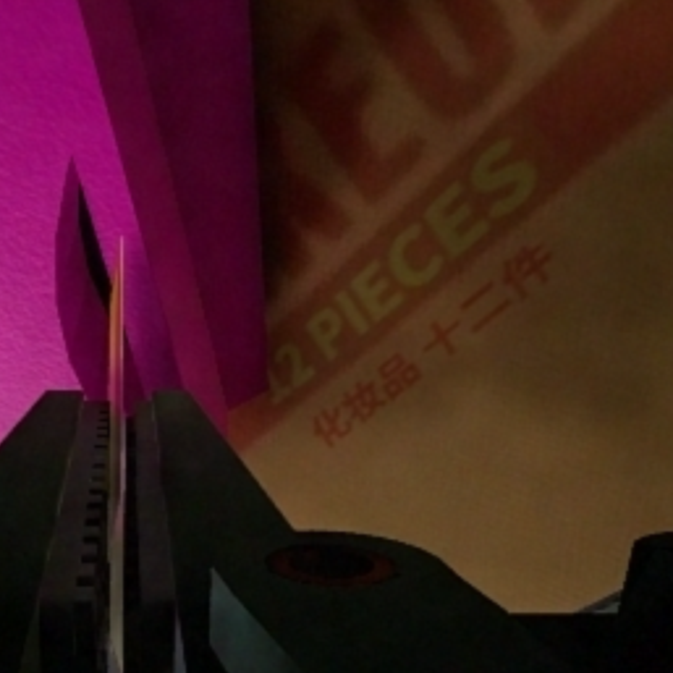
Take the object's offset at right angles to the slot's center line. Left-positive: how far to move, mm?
8 mm

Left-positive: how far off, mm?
-8 mm

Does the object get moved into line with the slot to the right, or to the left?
left

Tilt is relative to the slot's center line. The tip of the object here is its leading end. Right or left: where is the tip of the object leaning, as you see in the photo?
left

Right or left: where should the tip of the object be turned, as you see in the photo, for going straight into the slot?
right

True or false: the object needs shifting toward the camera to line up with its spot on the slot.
True

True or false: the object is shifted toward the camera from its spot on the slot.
False

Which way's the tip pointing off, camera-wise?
Toward the camera.
